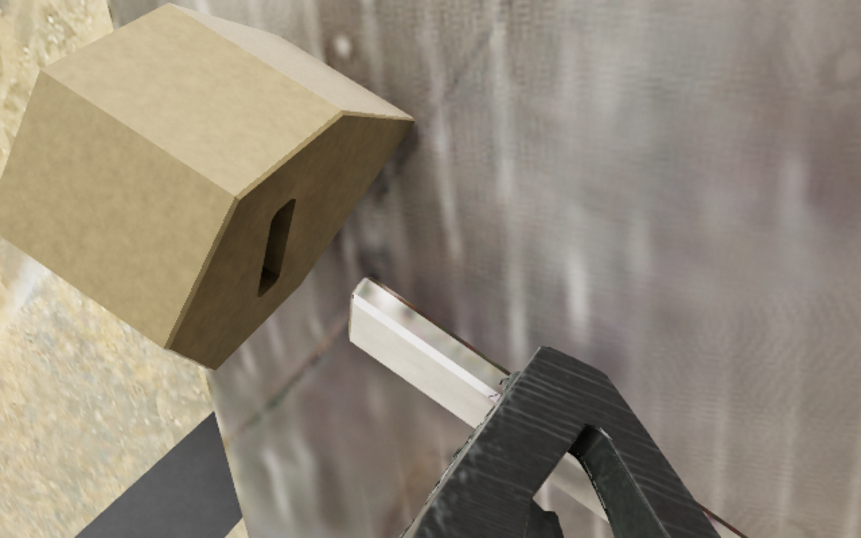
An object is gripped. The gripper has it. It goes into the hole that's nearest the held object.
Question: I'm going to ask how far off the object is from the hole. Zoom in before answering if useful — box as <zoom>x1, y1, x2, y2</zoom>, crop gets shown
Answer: <zoom>180, 170, 490, 480</zoom>
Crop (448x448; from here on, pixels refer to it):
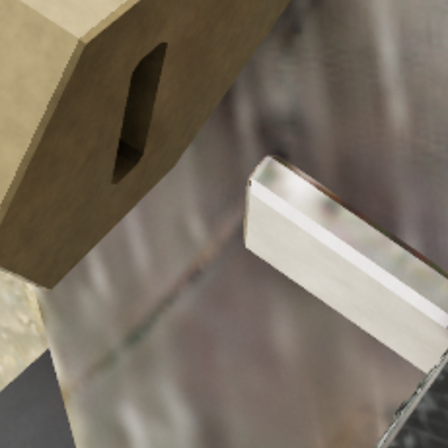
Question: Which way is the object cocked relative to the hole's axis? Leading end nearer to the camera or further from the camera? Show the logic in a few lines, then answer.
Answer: If it were straight, the object would be seen about 79° from end-on
It's seen about 84° from end-on
Its back end leans 84 - 79 = 5° further from the camera, so its leading end points nearer to the camera
Answer: Nearer
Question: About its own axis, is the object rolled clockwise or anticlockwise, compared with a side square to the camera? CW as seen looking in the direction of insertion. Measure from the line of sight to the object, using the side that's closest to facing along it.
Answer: Clockwise
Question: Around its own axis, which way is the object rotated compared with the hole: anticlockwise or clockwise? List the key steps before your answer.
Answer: Across its leading end, its midline runs from x=235, y=213 to x=261, y=177
Matched to the hole, that would run from x=237, y=210 to x=260, y=180
So it's rolled about 19° anticlockwise
Answer: Anticlockwise
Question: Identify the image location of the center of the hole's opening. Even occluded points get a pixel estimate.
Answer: x=138, y=116
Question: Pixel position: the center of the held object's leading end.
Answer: x=248, y=195
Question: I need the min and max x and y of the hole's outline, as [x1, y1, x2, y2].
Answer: [111, 42, 166, 184]
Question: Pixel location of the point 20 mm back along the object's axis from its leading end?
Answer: x=403, y=297
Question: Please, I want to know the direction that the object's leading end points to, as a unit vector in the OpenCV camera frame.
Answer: [-0.83, -0.55, 0.06]
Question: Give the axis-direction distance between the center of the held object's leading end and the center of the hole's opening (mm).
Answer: 15.2 mm
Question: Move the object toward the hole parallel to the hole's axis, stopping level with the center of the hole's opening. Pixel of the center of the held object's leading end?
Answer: x=135, y=121
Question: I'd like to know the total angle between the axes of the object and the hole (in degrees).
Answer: 5°
